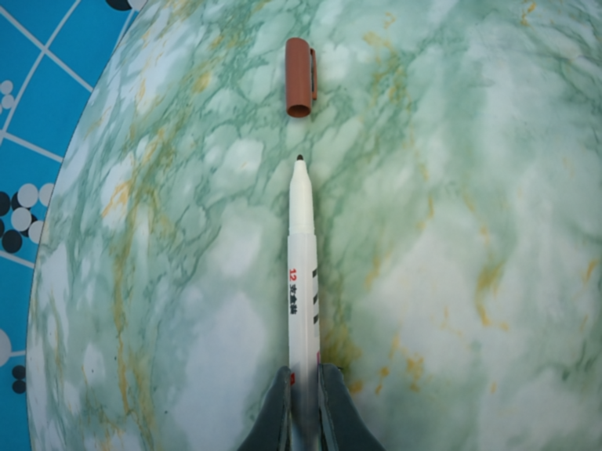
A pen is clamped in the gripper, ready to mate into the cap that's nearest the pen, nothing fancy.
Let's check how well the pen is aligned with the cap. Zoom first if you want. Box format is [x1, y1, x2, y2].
[210, 70, 360, 220]
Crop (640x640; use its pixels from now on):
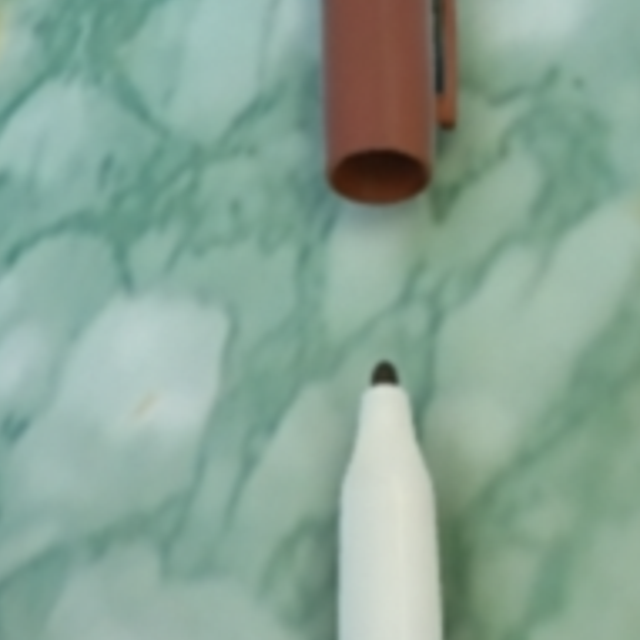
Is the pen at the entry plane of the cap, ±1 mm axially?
no
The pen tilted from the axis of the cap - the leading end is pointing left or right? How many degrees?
0°
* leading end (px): [384, 361]
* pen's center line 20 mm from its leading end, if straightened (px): [387, 569]
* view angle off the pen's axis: 61°
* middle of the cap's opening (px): [379, 177]
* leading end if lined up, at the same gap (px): [382, 363]
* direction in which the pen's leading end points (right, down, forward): [-0.02, -0.96, 0.27]
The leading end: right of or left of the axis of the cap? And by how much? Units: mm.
right, 0.2 mm
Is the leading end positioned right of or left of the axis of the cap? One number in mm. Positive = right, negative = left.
+0.2
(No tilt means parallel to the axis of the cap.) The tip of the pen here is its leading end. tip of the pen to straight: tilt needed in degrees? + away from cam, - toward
-3°
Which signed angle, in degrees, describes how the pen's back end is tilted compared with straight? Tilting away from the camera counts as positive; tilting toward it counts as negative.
-3°
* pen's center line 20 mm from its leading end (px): [389, 566]
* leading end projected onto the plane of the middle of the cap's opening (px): [381, 175]
